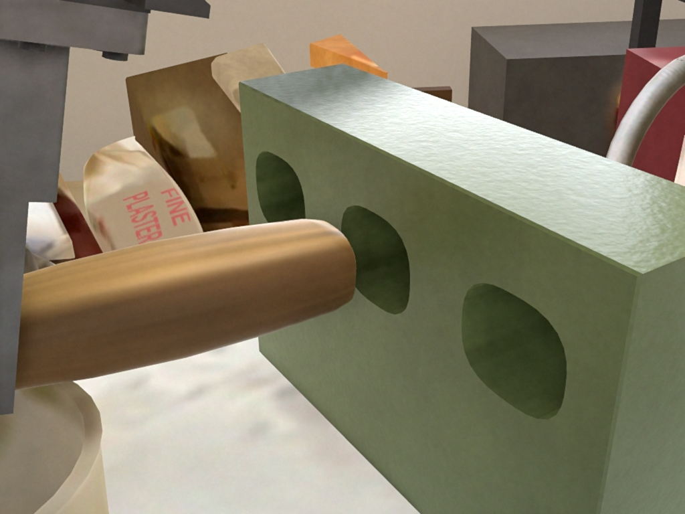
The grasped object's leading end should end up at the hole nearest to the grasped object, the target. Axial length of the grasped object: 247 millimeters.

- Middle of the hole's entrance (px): (373, 259)
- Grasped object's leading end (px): (337, 259)
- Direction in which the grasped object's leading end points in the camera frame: [0.86, -0.20, 0.47]
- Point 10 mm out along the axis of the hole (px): (341, 269)
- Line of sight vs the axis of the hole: 59.6°
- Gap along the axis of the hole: 11.4 mm
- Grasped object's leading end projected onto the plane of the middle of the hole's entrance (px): (374, 248)
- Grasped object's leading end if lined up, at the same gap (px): (337, 271)
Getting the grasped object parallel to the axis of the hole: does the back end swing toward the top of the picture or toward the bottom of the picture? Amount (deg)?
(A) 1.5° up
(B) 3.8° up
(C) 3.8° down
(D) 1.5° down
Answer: C
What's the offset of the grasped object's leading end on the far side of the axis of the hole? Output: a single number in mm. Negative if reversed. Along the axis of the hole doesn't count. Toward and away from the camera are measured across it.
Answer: -2.0
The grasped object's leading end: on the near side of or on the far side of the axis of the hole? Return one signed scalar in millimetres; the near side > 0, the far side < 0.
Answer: 2.0
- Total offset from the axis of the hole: 3.3 mm
